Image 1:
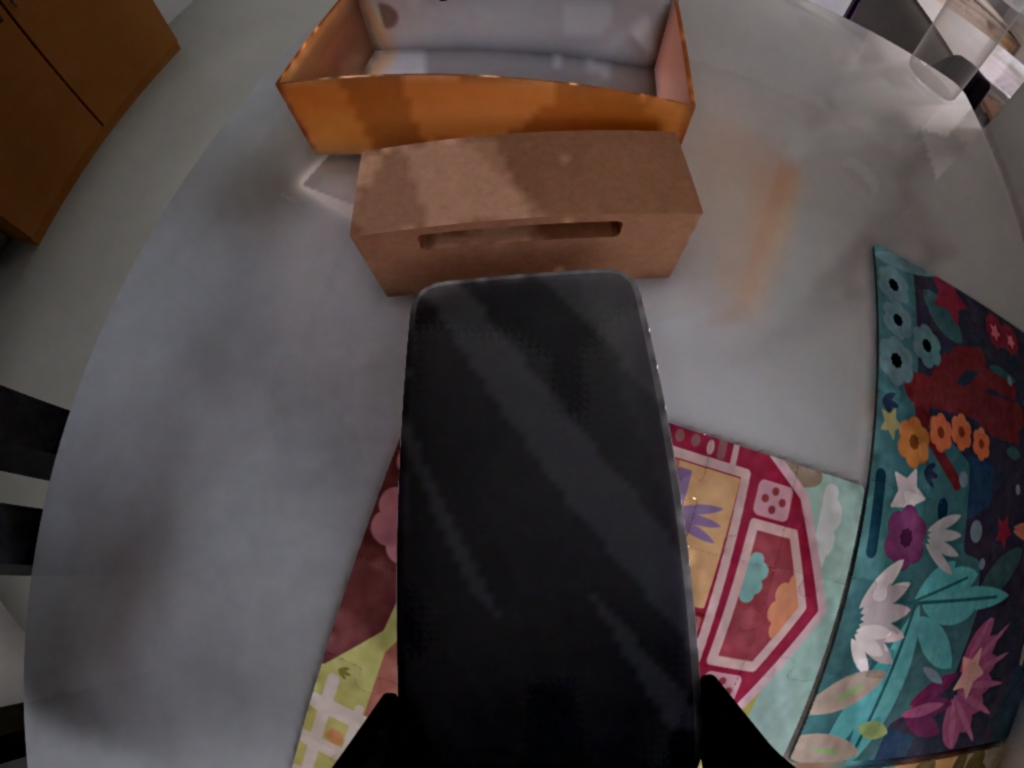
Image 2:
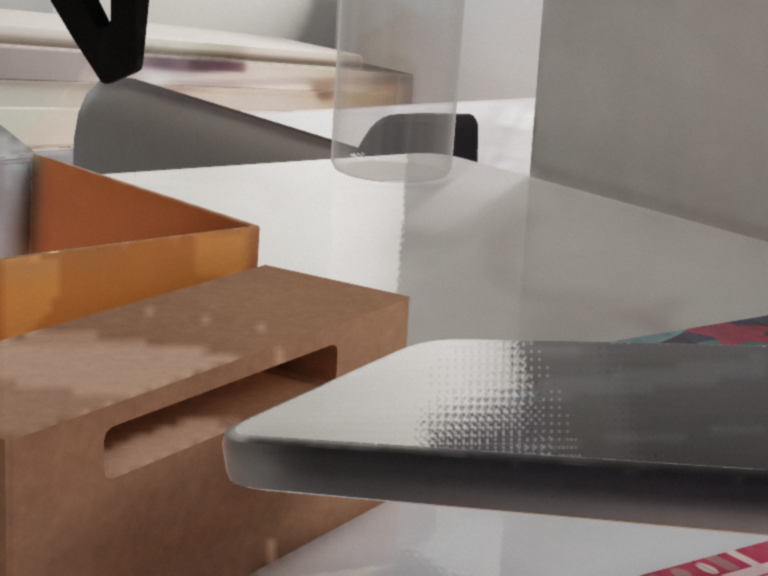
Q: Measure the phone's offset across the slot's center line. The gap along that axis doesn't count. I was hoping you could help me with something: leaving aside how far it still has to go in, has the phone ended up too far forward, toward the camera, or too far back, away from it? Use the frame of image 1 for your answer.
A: forward
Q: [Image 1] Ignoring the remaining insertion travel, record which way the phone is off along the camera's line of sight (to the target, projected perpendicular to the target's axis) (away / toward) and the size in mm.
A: Toward, 6.5 mm
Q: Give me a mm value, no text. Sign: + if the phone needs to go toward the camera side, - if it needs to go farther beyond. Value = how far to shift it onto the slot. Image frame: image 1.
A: -6.5
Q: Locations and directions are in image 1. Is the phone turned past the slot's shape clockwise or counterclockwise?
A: counterclockwise
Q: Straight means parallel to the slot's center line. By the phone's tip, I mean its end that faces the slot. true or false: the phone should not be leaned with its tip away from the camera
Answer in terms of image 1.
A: true
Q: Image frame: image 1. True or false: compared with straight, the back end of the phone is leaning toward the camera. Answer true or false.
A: true
